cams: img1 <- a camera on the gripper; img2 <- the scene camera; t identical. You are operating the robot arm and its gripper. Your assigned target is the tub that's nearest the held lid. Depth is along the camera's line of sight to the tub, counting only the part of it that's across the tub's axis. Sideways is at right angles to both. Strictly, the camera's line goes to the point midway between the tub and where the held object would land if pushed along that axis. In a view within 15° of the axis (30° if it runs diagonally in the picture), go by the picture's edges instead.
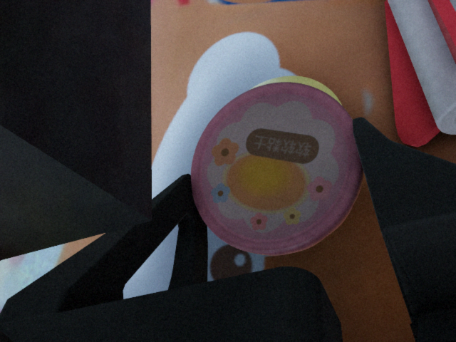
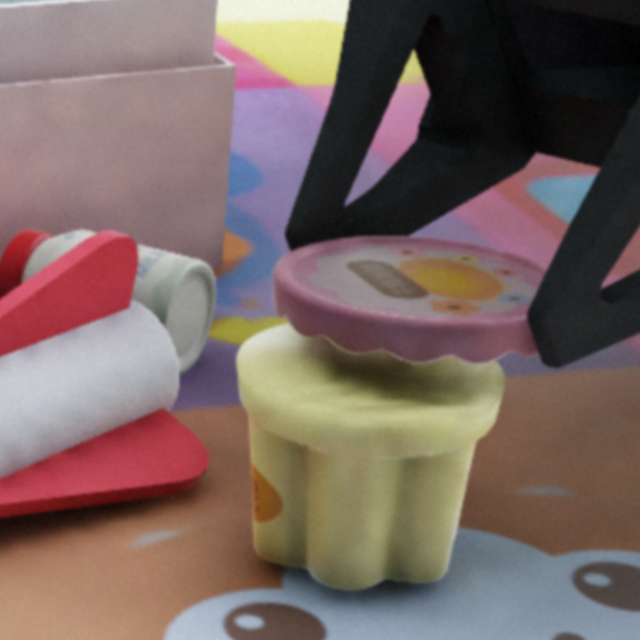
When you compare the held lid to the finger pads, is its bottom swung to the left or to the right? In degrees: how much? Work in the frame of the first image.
right, 2°
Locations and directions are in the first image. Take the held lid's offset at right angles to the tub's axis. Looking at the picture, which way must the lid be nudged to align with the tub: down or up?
Up
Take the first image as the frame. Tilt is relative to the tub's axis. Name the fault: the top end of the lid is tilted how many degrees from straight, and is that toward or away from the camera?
4 degrees toward the camera
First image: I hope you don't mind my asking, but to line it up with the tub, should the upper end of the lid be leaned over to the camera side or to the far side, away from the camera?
Far side
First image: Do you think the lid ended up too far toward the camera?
Yes
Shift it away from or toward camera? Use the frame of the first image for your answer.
Away
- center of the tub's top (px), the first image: (276, 140)
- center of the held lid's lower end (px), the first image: (277, 170)
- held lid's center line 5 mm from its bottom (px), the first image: (272, 166)
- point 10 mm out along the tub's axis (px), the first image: (265, 129)
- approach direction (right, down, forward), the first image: [0.46, 0.33, 0.82]
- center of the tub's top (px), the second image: (370, 368)
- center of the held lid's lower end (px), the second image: (419, 318)
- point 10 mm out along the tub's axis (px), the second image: (375, 320)
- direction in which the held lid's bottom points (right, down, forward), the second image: [-0.05, 0.96, 0.28]
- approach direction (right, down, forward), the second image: [-0.06, 0.94, 0.34]
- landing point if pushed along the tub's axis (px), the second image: (416, 348)
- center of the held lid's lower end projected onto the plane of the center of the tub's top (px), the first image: (284, 176)
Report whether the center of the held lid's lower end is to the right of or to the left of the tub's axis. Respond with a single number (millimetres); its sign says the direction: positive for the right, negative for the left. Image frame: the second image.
8.4
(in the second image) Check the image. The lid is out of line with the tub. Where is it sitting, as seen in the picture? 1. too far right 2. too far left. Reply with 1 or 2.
1
